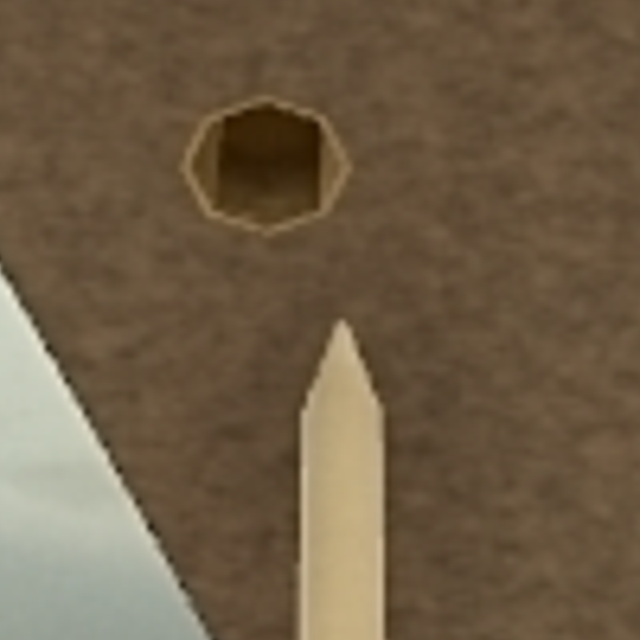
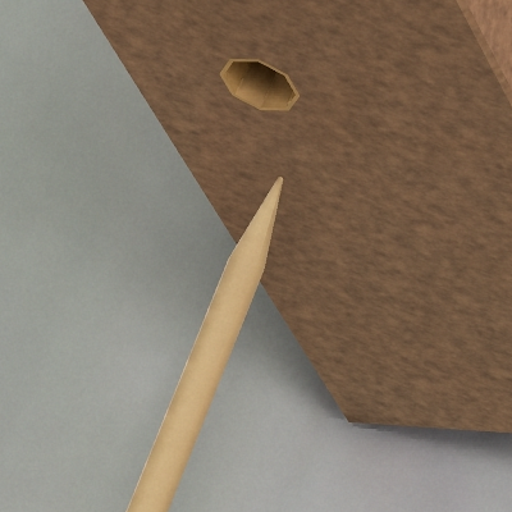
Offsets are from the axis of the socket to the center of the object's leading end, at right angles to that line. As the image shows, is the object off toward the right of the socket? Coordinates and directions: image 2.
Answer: Yes
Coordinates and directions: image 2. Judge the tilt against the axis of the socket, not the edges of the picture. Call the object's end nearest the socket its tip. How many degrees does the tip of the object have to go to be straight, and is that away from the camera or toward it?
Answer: 4°, away from the camera
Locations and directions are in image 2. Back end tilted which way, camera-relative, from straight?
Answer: Away from the camera.
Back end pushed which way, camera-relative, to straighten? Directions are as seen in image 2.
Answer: Toward the camera.
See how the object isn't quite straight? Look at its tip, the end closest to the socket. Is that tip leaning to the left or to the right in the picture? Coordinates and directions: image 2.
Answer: Left
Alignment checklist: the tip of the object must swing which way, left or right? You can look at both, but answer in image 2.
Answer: right
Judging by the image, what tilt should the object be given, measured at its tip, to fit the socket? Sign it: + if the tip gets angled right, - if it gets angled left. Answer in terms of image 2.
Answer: 2°
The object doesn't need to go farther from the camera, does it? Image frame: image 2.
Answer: No, it doesn't.
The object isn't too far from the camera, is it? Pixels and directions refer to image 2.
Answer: Yes, it is.
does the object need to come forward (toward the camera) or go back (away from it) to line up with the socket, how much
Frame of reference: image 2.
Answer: forward, 7.6 mm
